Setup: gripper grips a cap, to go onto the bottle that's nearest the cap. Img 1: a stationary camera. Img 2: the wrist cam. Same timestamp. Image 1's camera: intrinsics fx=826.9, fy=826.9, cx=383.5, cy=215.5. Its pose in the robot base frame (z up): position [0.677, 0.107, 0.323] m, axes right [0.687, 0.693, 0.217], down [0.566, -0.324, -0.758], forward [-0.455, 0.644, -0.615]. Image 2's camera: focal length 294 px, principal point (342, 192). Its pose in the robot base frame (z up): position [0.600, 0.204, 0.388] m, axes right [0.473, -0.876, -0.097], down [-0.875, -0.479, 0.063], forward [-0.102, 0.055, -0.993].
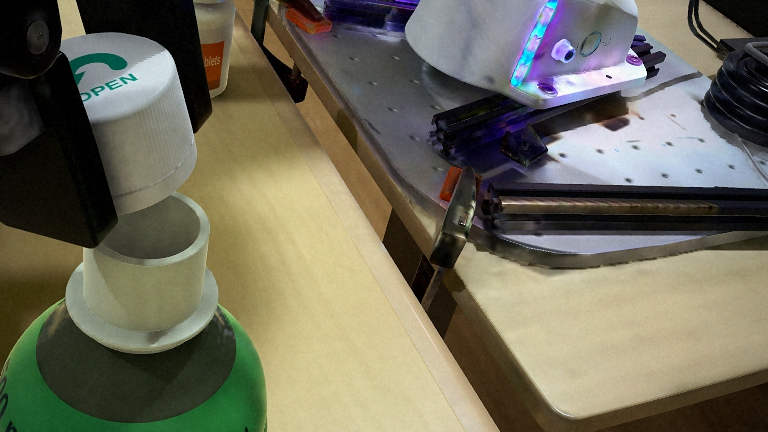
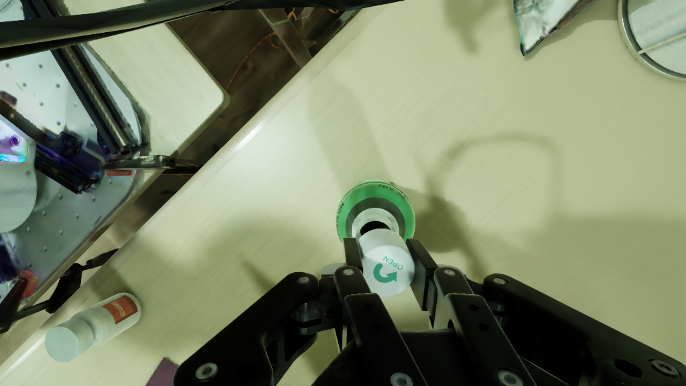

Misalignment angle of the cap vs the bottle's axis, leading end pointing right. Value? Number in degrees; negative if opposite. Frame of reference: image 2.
-8
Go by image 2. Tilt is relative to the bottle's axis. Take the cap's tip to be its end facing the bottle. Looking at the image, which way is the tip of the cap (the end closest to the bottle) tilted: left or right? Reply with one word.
left
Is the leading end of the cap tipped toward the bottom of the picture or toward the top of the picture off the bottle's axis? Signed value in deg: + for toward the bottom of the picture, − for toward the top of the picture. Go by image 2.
-11
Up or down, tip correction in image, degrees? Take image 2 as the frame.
Down 11°
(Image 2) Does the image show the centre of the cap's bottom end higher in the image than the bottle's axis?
no
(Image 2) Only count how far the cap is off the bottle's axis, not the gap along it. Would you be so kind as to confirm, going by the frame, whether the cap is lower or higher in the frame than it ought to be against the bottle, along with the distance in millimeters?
Lower, 5.9 mm
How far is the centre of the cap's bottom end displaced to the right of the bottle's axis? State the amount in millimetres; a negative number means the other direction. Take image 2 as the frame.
2.3
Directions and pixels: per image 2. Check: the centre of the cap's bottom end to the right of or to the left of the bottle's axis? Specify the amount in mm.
right, 2.3 mm
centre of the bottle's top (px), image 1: (148, 223)
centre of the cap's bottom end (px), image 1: (117, 163)
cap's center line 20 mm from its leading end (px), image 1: (91, 77)
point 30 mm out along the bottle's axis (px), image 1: (154, 100)
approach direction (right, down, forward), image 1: [-0.22, 0.76, 0.62]
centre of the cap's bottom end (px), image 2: (379, 253)
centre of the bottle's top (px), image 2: (375, 237)
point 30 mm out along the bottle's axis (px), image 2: (376, 250)
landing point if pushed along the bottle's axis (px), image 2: (379, 247)
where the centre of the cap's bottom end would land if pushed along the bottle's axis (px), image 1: (116, 219)
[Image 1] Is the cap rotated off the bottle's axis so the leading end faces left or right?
right
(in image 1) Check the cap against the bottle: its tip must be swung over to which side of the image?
Left
